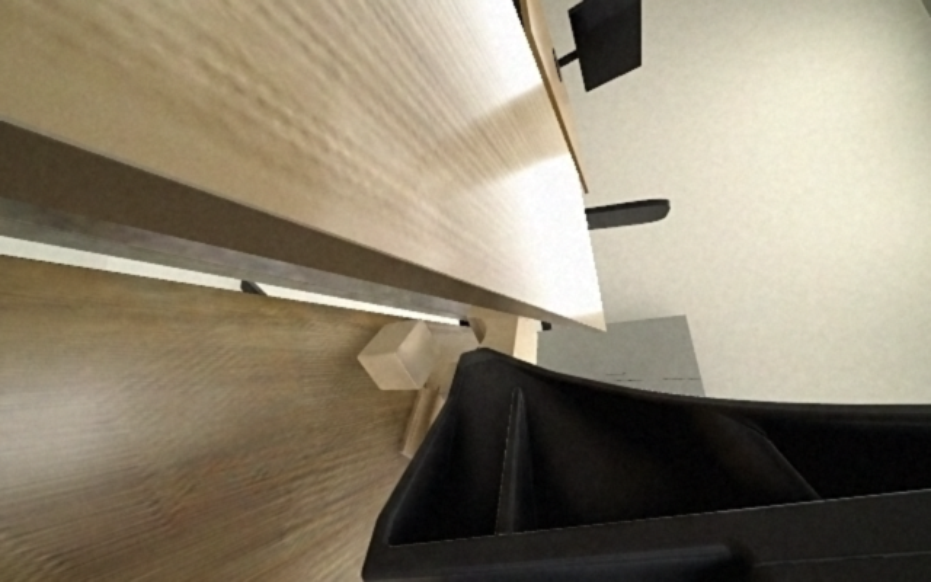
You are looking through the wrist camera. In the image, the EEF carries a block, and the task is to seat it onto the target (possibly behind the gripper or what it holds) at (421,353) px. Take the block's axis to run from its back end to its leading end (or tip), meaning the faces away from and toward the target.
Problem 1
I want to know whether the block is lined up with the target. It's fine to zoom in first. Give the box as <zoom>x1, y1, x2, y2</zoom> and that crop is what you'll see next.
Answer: <zoom>300, 270, 520, 490</zoom>
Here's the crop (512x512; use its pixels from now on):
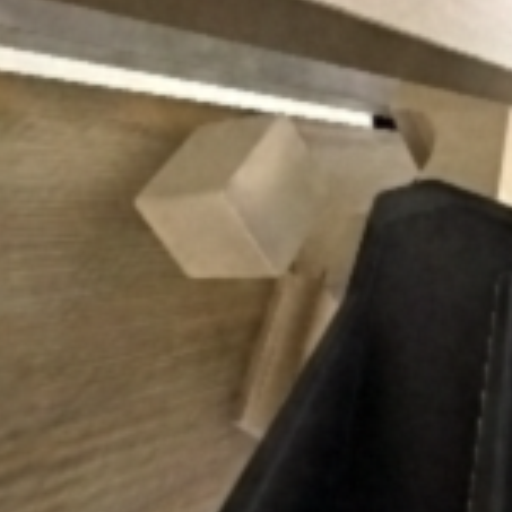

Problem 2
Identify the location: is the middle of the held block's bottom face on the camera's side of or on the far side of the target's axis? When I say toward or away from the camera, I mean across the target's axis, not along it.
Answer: camera's side

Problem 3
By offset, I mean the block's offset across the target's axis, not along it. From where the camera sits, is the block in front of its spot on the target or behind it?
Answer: in front

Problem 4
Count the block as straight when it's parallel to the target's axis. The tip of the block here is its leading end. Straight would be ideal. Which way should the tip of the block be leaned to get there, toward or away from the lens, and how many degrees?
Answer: Away from the lens, 5°

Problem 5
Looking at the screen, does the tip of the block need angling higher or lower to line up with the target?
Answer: Higher

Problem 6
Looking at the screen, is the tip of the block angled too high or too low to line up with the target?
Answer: Too low

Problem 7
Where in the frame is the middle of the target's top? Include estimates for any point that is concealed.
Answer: (283, 192)

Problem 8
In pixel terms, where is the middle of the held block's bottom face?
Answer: (396, 211)

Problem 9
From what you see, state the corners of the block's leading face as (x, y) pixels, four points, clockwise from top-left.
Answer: (401, 75), (443, 165), (388, 390), (321, 283)

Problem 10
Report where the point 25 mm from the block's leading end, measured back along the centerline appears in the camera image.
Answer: (510, 195)

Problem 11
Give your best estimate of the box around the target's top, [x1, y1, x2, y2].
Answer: [220, 106, 333, 284]

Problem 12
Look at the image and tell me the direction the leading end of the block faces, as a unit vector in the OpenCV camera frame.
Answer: [-0.89, 0.22, 0.39]

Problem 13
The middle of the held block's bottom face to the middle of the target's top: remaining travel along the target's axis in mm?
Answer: 33 mm

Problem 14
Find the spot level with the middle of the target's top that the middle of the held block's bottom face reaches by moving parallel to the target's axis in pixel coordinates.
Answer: (276, 219)
